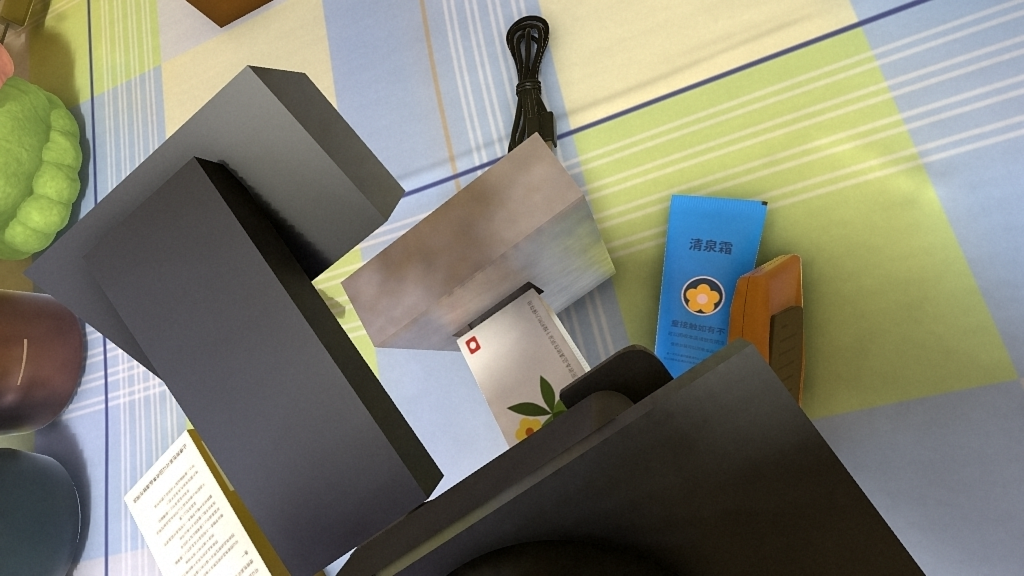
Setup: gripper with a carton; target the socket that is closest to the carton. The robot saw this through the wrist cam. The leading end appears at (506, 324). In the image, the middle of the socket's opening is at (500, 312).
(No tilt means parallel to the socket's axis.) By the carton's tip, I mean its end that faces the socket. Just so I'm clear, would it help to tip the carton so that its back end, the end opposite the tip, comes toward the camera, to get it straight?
No

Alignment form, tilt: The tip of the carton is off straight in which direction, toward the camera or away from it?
The tip is off straight by 13° away from the camera.

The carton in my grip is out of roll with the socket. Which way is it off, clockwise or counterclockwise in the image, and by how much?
Clockwise, by 3°.

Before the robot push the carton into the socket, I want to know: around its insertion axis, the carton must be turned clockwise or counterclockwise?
Counterclockwise

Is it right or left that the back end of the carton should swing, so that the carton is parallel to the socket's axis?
Right

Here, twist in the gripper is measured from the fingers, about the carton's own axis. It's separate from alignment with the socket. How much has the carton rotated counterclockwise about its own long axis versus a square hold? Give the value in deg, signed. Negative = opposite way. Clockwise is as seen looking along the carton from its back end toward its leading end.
-3

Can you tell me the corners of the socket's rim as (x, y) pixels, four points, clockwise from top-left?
(451, 336), (528, 281), (544, 291), (476, 339)

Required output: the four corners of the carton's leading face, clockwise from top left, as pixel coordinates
(455, 340), (532, 287), (552, 309), (484, 355)

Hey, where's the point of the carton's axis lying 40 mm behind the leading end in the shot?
(555, 409)

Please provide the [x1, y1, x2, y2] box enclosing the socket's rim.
[451, 281, 544, 339]

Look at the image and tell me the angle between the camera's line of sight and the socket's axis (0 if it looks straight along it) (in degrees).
76°

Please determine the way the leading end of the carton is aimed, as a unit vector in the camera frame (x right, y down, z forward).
[-0.45, -0.75, 0.49]

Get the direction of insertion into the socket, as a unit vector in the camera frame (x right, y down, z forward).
[-0.52, -0.81, 0.28]

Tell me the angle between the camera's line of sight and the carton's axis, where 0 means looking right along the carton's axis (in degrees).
64°

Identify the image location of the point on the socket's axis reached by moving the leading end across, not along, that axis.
(507, 323)

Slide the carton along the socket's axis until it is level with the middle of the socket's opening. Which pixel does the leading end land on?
(499, 313)
